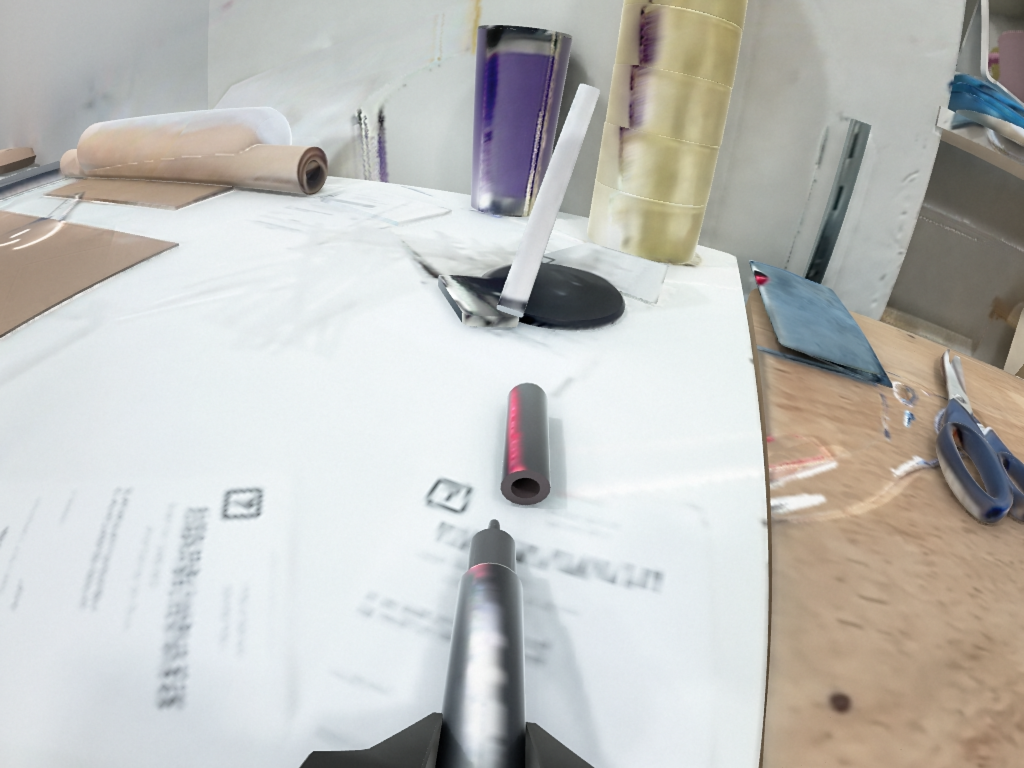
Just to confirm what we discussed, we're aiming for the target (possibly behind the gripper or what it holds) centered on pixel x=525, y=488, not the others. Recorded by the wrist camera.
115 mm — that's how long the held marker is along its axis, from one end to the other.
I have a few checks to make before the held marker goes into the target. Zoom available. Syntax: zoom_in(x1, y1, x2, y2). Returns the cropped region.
zoom_in(380, 430, 590, 640)
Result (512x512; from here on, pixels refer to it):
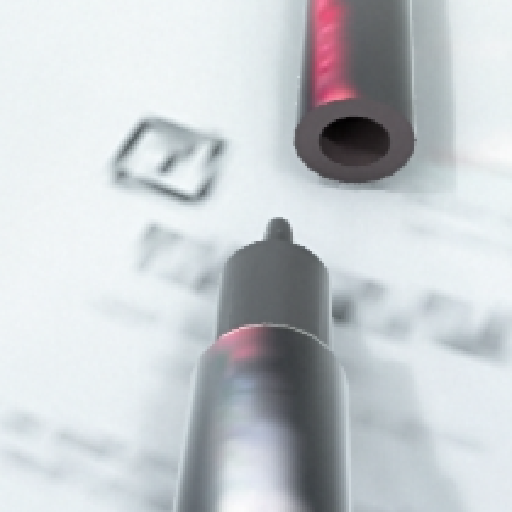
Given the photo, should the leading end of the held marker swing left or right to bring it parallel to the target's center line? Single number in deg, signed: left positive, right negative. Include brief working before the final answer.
Leading end at (278, 226)
30 mm back along its center line: (269, 389)
If it were straight, that would be at (260, 454)
The difference has a component of 7.2 px right
At about 10.6 px/mm, that's 7.2 / 10.6 = 0.7 mm
Its back end leans asin(0.7 / 30) = 1° that way, so its leading end points left
Answer: -1
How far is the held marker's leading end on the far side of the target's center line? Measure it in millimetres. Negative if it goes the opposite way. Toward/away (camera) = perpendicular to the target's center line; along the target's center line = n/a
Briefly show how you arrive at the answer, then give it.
Leading end at (278, 226), target at (354, 142)
Gap along the axis ≈ 18.4 mm
Pushed straight in, it lands at (287, 113)
Its miss has a component of 25.1 px toward the camera
Scale that way ≈ 5.67 px/mm
Offset = 25.1 / 5.67 = 4.4 mm
Answer: -4.4
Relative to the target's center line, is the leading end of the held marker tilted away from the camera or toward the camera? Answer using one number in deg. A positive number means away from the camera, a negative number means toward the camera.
+19
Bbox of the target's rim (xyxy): [318, 116, 390, 166]
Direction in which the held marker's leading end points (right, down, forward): [0.00, -0.27, 0.96]
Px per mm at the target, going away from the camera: 5.6
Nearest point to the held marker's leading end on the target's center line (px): (351, 255)
